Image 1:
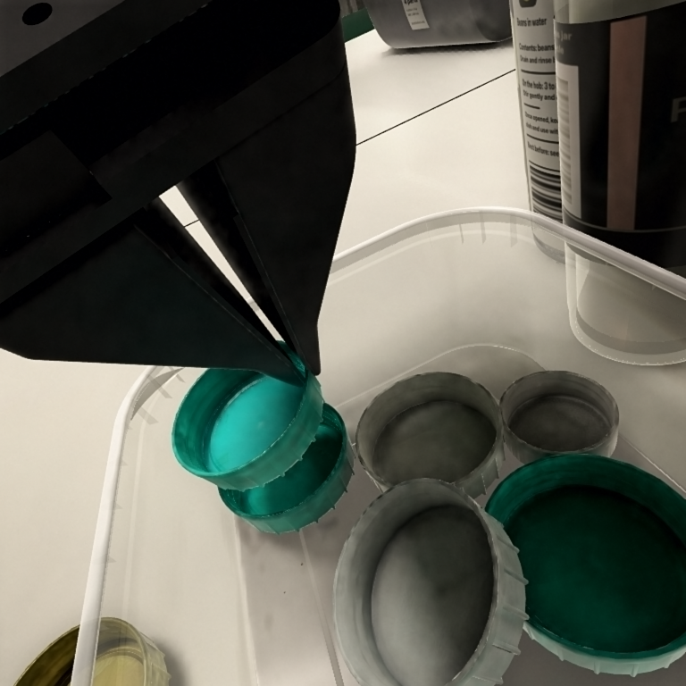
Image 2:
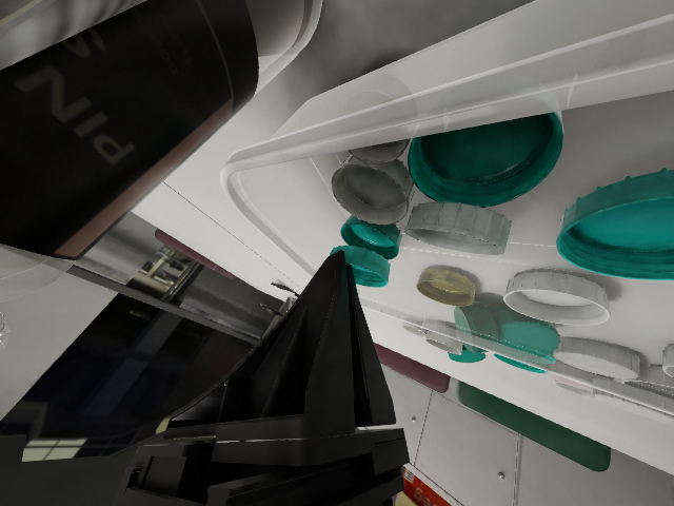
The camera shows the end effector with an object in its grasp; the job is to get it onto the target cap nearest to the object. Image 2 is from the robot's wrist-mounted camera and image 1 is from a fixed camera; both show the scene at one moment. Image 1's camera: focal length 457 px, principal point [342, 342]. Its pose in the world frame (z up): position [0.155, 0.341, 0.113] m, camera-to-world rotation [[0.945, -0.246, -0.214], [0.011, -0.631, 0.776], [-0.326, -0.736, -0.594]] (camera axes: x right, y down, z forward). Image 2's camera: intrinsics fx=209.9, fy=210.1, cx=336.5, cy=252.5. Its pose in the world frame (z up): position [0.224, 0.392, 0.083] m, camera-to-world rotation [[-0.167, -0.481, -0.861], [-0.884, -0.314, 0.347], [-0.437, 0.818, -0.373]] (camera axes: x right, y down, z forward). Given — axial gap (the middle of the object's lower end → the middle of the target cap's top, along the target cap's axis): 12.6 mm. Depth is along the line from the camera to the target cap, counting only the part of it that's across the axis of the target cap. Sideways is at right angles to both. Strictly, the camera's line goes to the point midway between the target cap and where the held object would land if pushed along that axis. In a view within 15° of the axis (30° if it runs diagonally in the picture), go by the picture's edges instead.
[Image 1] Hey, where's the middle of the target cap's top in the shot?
[280, 451]
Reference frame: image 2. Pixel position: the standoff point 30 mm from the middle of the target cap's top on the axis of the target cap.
[349, 282]
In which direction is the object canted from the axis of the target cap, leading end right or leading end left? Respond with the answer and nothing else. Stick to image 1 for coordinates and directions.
Right
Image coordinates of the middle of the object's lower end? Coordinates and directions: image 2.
[360, 258]
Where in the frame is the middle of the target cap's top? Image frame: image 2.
[368, 243]
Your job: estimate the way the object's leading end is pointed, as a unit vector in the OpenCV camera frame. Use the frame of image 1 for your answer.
[0.40, 0.62, 0.68]
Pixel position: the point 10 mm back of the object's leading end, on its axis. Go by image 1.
[242, 404]
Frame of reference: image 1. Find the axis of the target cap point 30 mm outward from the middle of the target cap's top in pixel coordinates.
[232, 381]
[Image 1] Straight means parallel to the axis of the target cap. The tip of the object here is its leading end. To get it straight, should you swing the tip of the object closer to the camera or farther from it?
closer
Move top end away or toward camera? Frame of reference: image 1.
away
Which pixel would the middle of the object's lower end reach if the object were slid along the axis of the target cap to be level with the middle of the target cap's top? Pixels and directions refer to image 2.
[367, 243]
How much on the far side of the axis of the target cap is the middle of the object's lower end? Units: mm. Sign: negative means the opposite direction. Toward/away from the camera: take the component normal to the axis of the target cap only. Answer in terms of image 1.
+0.2
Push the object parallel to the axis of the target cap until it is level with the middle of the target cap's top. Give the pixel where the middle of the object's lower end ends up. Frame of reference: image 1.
[280, 450]
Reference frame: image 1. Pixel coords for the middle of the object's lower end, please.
[261, 423]
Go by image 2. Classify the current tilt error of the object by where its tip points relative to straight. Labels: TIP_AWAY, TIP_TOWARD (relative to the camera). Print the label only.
TIP_TOWARD
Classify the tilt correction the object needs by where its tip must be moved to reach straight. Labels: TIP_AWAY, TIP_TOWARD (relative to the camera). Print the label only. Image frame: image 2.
TIP_AWAY
